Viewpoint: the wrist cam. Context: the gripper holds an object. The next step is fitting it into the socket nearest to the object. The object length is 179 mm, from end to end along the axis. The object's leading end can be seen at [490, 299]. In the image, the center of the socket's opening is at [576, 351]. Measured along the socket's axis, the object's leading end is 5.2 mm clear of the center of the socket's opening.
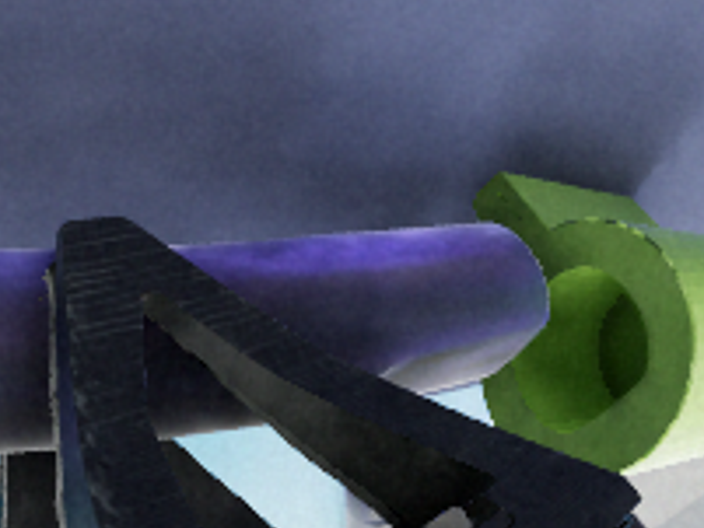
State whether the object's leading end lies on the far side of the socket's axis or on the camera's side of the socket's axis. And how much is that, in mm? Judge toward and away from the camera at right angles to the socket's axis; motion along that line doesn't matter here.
20.0 mm to the far side
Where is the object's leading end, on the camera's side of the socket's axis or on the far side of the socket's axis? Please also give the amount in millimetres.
20.0 mm to the far side
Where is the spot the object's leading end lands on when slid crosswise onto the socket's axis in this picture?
[561, 351]
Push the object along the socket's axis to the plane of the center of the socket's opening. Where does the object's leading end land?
[506, 300]
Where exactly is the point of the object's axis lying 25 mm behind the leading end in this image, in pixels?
[404, 314]
